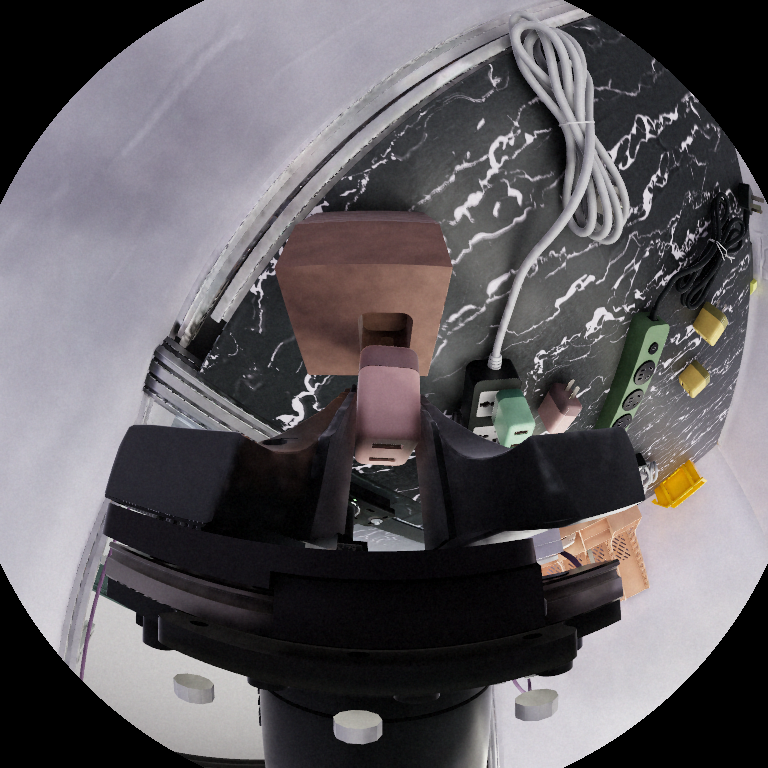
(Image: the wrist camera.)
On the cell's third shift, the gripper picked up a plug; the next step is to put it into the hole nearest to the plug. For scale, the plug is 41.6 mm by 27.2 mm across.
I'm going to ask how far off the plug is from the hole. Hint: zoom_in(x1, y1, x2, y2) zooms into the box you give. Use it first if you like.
zoom_in(250, 240, 500, 490)
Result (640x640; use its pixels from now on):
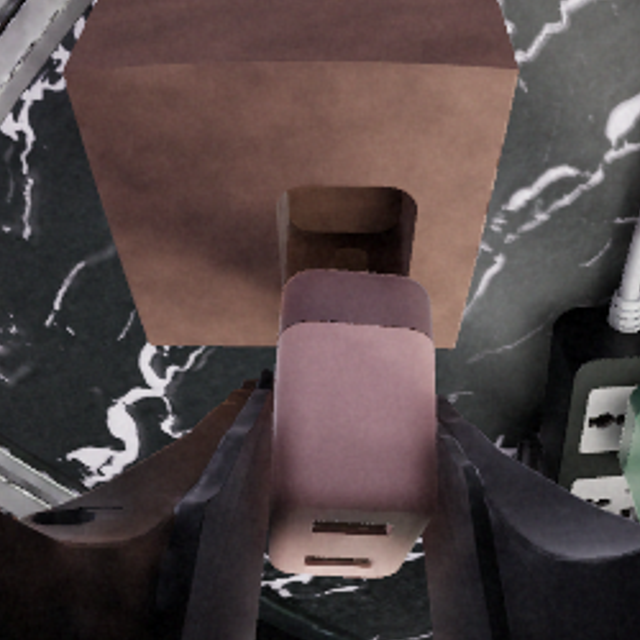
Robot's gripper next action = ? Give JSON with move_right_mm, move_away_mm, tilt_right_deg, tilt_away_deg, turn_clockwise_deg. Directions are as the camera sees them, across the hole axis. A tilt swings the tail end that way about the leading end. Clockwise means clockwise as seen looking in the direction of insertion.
{"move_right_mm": -0.5, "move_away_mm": -0.3, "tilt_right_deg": 0, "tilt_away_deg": 0, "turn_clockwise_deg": -6}
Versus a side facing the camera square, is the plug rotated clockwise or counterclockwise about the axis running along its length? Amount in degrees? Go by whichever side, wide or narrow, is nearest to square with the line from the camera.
6.8° clockwise
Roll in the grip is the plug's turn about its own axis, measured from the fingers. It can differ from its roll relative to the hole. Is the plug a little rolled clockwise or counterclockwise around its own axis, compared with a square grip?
clockwise
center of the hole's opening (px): (345, 257)
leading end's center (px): (347, 269)
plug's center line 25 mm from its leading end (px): (346, 368)
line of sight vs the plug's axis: 49.8°
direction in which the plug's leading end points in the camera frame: [0.01, -0.84, 0.54]
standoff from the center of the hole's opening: 3.2 mm
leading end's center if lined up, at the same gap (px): (345, 268)
